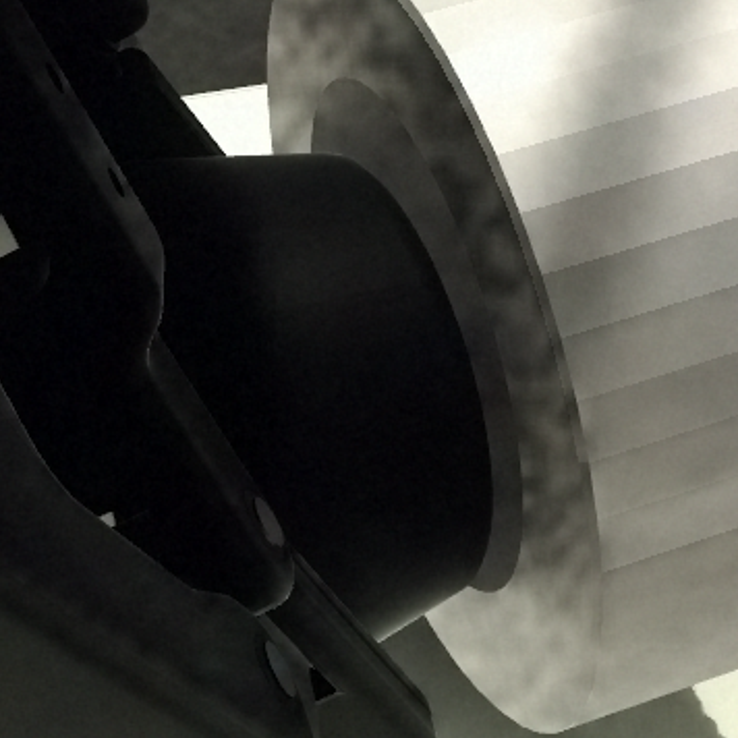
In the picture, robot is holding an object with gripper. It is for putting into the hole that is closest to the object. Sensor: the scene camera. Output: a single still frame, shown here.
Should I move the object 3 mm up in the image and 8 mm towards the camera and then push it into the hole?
Not yet. That move goes the wrong way. Swing the object's tail end 3 degrees away from the camera, pivoting on its leading end. Shift the object 3 mm up in the image and 8 mm away from the camera. Then push it straight in.
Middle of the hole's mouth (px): [407, 335]
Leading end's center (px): [393, 369]
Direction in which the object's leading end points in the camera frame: [0.93, -0.26, 0.26]
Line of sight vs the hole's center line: 74 degrees
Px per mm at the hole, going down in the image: 9.3
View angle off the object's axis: 72 degrees
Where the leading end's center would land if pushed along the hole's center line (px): [435, 356]
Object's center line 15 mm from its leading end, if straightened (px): [257, 410]
